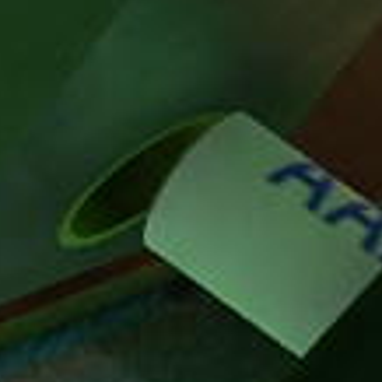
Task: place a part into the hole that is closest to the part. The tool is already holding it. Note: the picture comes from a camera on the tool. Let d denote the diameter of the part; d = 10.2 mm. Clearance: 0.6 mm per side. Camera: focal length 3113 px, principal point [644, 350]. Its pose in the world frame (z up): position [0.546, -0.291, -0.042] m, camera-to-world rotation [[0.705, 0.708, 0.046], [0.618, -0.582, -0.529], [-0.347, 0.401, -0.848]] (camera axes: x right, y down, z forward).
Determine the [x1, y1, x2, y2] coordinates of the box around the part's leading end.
[137, 107, 240, 241]
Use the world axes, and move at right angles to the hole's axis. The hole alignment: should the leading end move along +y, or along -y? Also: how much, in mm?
-y, 3.2 mm
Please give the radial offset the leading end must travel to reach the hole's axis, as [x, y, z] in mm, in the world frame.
[0.1, -3.2, -0.2]
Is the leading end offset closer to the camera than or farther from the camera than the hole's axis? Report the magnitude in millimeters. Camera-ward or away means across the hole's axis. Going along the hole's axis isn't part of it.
Closer, 2.1 mm
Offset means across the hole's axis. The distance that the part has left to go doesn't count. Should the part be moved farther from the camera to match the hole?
Yes
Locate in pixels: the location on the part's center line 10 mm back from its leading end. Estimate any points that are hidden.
[316, 266]
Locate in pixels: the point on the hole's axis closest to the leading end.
[164, 204]
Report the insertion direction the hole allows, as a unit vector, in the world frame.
[-0.97, 0.00, -0.23]
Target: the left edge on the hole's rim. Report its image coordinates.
[72, 234]
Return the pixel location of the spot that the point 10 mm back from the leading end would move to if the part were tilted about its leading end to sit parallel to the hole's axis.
[283, 298]
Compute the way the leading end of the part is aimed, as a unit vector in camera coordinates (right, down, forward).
[-0.81, -0.58, 0.11]
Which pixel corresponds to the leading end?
[189, 174]
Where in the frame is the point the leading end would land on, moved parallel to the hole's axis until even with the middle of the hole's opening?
[170, 149]
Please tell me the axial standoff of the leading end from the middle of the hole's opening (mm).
2.0 mm
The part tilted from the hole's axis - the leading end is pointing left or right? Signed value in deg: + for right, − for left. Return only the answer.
-16
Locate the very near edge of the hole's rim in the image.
[129, 159]
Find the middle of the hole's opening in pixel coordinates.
[146, 179]
